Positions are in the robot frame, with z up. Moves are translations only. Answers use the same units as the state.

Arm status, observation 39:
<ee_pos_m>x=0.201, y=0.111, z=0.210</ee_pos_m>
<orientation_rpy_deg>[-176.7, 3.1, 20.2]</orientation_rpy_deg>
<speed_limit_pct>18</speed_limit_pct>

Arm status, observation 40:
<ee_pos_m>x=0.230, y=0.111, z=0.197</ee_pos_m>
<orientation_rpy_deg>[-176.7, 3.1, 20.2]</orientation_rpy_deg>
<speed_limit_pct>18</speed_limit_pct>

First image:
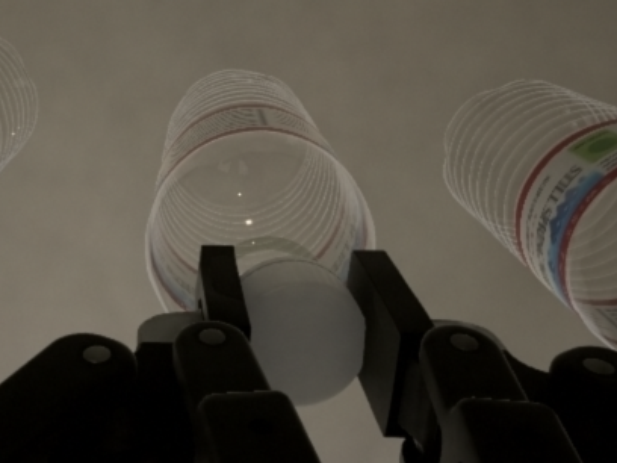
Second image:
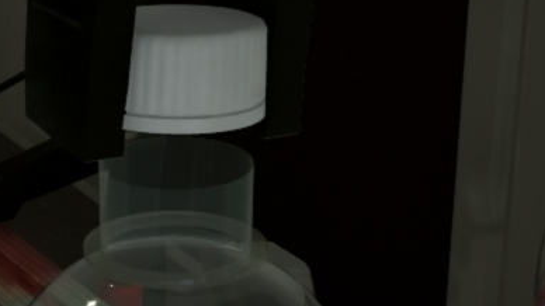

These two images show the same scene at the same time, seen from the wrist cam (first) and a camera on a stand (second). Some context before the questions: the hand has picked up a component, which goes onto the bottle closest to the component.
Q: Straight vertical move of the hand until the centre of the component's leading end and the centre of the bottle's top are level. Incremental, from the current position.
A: x=0.000, y=0.000, z=-0.021
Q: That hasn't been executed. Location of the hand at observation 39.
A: x=0.201, y=0.111, z=0.210
